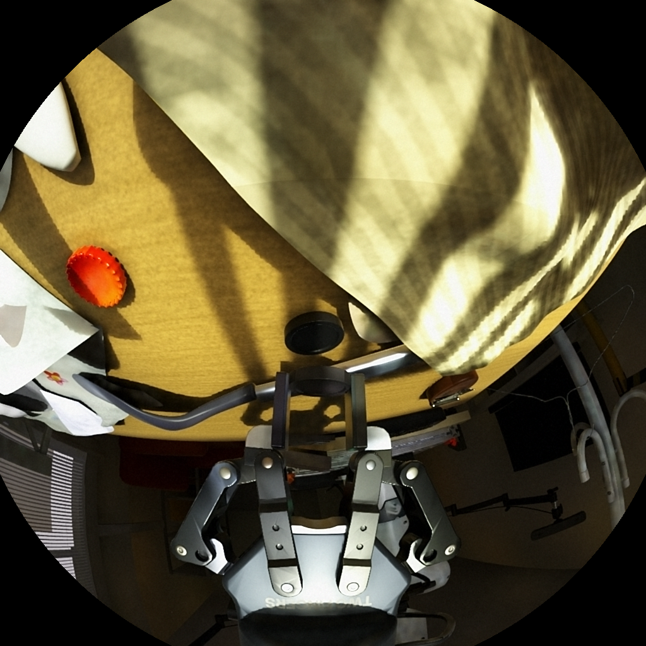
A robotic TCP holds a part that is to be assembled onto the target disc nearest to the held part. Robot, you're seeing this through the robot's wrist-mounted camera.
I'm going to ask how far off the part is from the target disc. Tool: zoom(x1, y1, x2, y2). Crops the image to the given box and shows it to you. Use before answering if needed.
zoom(250, 290, 360, 400)
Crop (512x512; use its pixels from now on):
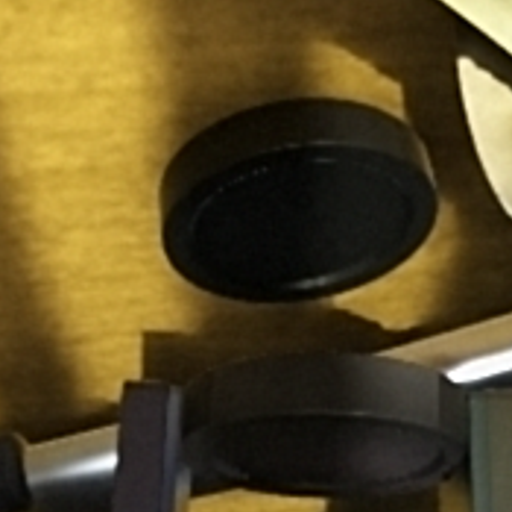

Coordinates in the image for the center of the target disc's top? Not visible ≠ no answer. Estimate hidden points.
x=301, y=232

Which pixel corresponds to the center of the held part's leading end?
x=326, y=404

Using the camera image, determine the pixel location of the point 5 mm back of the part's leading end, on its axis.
x=325, y=448

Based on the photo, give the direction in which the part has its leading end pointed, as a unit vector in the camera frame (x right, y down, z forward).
[0.01, -0.85, 0.53]

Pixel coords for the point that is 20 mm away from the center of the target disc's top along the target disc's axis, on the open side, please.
x=328, y=389

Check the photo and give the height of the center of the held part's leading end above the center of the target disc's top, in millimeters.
19.0 mm

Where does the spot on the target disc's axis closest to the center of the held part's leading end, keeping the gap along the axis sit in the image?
x=327, y=381

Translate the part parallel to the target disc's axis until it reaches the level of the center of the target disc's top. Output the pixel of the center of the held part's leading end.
x=301, y=260

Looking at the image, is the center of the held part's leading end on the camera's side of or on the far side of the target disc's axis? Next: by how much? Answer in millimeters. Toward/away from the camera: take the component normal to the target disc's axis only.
Far side, 5.8 mm

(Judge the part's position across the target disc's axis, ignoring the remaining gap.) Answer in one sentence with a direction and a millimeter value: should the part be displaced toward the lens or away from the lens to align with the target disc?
It should be displaced 5.8 mm toward the lens.

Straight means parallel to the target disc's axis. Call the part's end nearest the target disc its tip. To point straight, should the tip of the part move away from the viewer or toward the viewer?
away

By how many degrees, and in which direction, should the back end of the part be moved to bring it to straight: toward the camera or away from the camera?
5°, toward the camera
